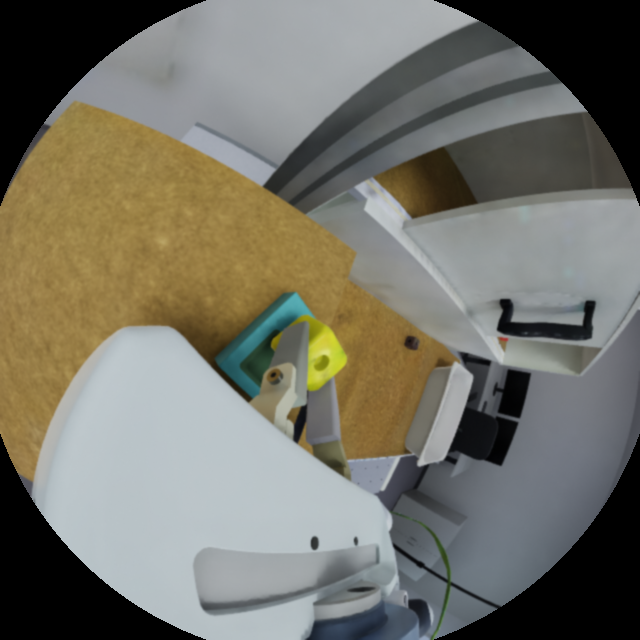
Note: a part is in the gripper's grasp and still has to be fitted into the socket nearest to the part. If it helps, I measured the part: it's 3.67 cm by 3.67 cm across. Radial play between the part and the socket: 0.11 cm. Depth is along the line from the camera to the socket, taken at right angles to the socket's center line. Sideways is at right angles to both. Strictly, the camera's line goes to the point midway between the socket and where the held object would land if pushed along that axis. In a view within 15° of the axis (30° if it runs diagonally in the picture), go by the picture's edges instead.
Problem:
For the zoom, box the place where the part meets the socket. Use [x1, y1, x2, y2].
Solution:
[170, 220, 360, 410]
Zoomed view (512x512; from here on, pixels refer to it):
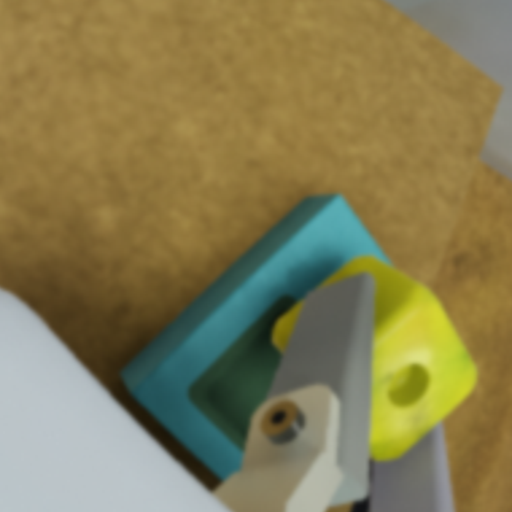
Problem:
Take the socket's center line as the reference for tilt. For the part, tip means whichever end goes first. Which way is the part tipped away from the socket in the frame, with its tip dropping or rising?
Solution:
rising
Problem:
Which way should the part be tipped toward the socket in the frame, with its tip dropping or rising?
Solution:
dropping
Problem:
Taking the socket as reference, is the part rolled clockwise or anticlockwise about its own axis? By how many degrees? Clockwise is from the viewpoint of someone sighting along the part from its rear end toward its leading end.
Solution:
1° clockwise
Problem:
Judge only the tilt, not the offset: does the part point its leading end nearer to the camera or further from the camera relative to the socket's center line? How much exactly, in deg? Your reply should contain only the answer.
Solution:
6° nearer
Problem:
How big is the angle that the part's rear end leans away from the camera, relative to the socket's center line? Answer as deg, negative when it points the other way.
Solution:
+6
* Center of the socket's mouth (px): (281, 390)
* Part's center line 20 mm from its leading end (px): (377, 358)
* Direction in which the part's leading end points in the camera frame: [-0.52, -0.30, 0.80]
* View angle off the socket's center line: 26°
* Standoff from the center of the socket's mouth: 22 mm
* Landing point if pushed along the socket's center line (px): (313, 320)
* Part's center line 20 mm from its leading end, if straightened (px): (378, 342)
